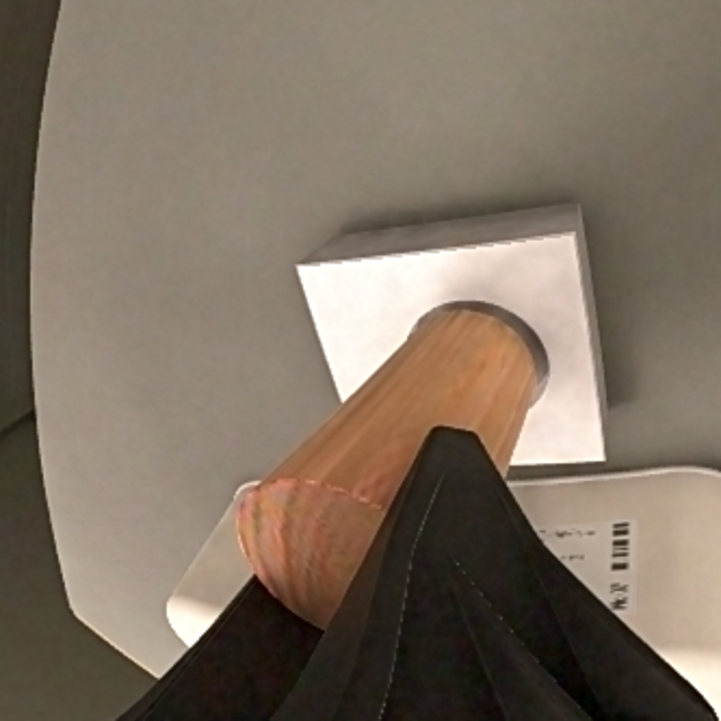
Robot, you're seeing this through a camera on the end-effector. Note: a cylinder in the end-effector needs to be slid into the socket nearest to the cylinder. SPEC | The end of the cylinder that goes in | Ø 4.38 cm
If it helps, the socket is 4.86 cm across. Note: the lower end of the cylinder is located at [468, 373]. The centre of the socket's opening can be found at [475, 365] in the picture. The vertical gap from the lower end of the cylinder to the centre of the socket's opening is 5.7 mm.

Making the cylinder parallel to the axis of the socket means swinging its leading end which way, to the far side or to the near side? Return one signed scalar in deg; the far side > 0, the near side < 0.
-7
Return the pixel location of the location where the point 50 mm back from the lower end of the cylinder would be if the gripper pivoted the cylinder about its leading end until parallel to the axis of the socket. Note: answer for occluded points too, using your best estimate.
[420, 480]
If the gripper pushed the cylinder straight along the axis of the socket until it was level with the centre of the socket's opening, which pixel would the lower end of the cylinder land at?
[472, 364]
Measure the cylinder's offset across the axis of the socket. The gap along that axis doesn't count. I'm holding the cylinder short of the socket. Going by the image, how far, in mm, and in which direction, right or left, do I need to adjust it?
1.1 mm, right
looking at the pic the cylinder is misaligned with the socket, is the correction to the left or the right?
to the right
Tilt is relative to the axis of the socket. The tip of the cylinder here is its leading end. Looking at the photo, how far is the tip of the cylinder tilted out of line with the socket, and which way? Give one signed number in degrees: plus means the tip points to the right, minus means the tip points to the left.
4°
